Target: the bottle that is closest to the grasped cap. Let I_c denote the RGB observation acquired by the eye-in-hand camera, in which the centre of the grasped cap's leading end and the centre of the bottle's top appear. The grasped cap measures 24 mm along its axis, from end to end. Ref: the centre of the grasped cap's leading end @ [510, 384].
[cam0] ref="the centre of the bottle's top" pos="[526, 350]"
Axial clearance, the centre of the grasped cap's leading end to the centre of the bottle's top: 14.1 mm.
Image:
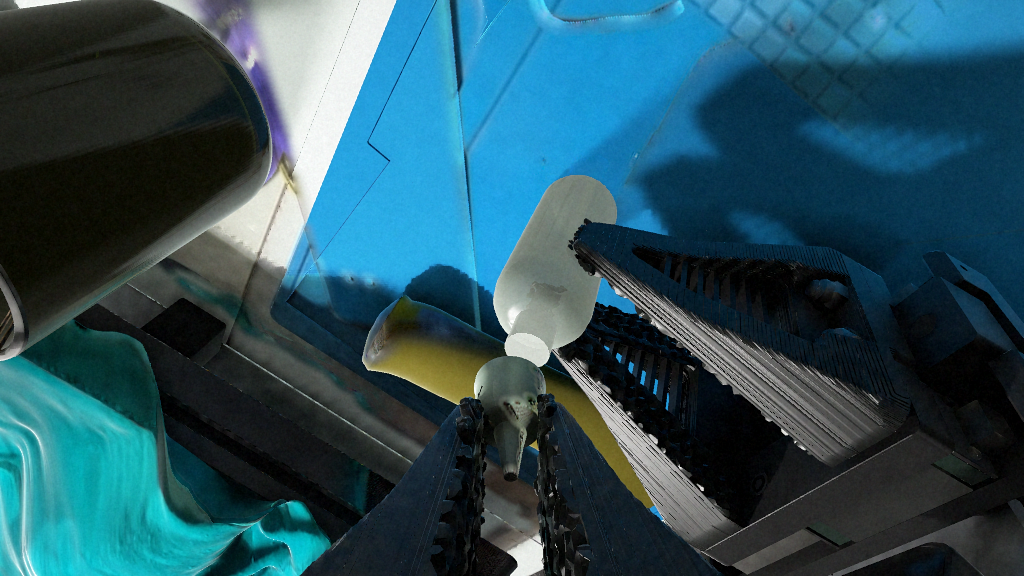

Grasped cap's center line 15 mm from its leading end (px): [510, 437]
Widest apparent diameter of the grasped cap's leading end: 71 px
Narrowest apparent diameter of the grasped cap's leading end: 56 px
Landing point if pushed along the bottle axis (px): [526, 340]
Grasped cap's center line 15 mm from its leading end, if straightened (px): [487, 442]
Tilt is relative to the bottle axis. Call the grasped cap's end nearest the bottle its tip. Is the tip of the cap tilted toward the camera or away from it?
away
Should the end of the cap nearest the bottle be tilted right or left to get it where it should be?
right
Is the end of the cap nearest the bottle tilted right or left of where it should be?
left
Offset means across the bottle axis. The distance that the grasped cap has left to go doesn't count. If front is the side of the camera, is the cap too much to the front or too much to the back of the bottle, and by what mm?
Too much to the front, 3.1 mm.
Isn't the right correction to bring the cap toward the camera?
No
